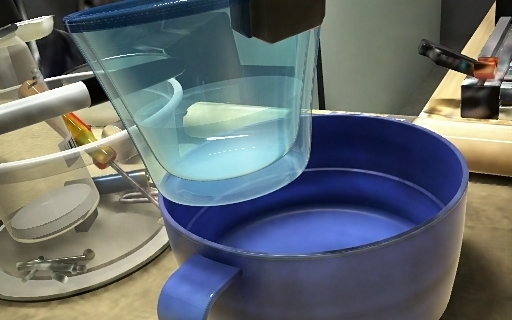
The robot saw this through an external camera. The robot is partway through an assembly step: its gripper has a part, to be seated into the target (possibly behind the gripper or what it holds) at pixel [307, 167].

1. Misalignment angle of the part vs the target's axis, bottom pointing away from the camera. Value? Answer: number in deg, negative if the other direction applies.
-4.6

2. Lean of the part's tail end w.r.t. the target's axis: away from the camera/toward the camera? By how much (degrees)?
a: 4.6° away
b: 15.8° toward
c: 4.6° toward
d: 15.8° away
a

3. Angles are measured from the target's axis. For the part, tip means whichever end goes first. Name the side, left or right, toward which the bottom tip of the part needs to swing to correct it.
left

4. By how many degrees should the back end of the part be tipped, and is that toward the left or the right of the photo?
3.1°, toward the right.

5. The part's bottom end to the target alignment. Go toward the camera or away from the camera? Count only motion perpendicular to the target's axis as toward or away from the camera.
Away

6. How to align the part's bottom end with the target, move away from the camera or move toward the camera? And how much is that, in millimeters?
Away, 6 mm

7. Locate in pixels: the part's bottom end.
(234, 174)

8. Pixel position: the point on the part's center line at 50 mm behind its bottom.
(202, 28)

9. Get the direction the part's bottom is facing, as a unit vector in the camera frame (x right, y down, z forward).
[0.18, 0.92, 0.34]

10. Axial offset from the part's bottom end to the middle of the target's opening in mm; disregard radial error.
4 mm
